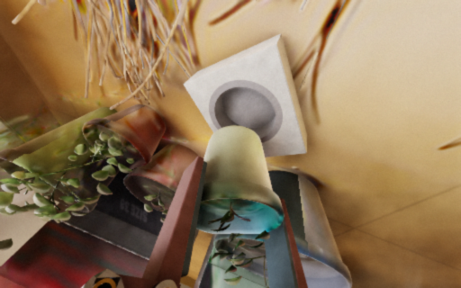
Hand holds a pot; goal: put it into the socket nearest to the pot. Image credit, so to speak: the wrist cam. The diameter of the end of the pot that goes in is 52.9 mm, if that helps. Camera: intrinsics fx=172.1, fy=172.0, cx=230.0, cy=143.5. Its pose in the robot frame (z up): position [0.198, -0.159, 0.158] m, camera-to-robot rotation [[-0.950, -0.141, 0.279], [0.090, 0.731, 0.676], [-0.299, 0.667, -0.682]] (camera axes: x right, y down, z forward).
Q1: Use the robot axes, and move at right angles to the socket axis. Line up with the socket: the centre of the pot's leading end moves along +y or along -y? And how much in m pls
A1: -y, 0.024 m

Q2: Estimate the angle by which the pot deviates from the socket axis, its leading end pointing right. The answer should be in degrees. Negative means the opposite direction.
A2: -15

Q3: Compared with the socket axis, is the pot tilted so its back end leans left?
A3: no

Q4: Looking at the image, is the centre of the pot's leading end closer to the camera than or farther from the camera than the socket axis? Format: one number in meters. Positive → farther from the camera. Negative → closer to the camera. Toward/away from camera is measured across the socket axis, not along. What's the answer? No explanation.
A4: 0.025

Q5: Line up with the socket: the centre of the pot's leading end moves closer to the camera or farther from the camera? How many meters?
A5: closer, 0.025 m

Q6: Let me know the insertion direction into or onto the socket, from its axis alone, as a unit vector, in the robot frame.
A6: [0.00, 0.00, -1.00]

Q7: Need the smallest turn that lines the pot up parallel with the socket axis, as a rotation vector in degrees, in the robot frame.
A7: [2, 15, 0]

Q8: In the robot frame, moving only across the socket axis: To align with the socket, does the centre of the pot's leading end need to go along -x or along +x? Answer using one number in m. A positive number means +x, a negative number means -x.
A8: -0.006

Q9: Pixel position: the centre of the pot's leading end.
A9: (235, 144)

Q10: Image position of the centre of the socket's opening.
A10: (243, 116)

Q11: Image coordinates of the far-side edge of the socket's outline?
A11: (235, 137)

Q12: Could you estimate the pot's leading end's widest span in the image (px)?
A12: 50 px

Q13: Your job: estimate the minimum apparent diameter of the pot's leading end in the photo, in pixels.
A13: 35 px

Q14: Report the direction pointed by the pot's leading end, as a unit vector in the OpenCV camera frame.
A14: [0.04, -0.71, 0.70]

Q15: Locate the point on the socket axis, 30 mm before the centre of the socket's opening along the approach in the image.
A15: (234, 137)

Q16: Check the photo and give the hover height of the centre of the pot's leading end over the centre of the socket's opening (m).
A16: 0.013 m

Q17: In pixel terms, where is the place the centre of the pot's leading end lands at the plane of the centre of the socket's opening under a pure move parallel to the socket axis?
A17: (238, 135)

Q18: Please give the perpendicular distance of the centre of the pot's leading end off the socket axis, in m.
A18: 0.025 m
